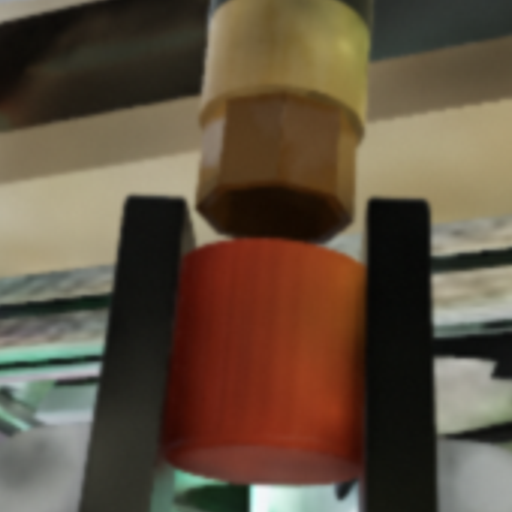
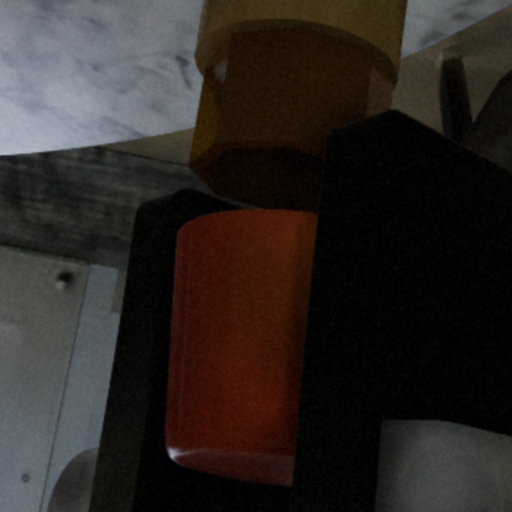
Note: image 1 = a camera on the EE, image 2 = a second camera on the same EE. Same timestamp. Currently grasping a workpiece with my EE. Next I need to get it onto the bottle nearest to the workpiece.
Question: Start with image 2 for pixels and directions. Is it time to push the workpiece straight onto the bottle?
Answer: Not yet. Move the workpiece 2.1 mm left and 0.9 mm toward the camera. Then push it straight on.
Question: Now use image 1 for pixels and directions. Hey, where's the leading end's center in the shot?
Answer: (277, 276)
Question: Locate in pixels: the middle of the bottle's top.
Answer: (275, 215)
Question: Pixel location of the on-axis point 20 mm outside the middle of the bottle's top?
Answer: (261, 383)
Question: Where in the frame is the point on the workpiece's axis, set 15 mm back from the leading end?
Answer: (267, 406)
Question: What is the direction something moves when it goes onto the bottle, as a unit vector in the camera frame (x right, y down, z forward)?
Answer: [0.07, -0.83, 0.55]
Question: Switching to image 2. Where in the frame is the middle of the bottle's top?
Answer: (285, 179)
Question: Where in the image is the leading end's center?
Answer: (297, 249)
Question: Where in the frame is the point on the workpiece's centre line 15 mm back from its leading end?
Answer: (279, 402)
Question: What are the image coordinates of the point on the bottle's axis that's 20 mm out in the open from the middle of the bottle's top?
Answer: (256, 378)
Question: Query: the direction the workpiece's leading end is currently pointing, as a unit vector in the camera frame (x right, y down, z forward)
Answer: [0.13, -0.95, 0.29]
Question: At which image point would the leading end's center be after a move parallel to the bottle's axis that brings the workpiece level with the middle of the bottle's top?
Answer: (306, 186)
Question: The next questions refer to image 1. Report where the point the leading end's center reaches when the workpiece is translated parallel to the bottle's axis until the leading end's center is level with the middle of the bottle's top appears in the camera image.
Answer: (281, 224)
